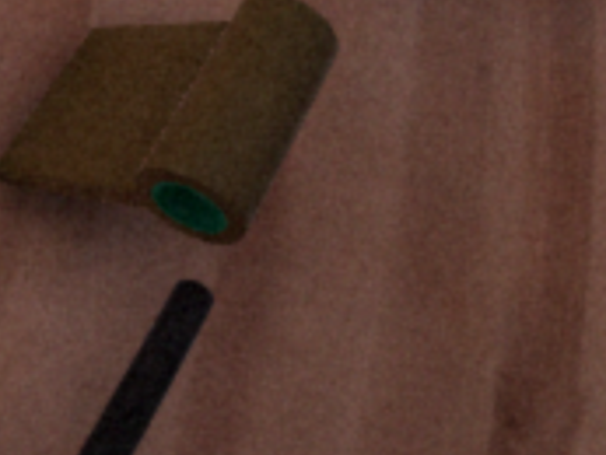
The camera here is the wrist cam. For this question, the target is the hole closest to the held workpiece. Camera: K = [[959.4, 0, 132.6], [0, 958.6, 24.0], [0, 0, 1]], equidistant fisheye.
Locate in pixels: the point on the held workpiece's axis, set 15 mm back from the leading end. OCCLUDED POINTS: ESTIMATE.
[157, 362]
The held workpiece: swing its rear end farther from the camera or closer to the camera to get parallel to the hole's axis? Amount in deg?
4 degrees closer
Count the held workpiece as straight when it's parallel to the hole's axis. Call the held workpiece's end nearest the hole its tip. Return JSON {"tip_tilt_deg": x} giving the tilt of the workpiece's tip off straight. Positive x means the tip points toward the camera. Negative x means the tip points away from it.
{"tip_tilt_deg": 4}
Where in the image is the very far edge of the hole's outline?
[181, 222]
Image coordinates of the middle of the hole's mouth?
[188, 208]
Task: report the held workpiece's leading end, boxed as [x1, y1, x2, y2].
[181, 272, 218, 294]
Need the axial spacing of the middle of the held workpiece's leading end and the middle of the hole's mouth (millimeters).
8.1
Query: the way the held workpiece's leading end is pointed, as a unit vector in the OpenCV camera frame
[0.47, -0.74, 0.48]
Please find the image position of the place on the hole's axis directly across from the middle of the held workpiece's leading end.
[165, 248]
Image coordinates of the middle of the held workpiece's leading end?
[199, 283]
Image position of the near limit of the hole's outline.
[196, 193]
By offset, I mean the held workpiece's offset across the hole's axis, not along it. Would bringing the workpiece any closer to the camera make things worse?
No
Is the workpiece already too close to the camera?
No
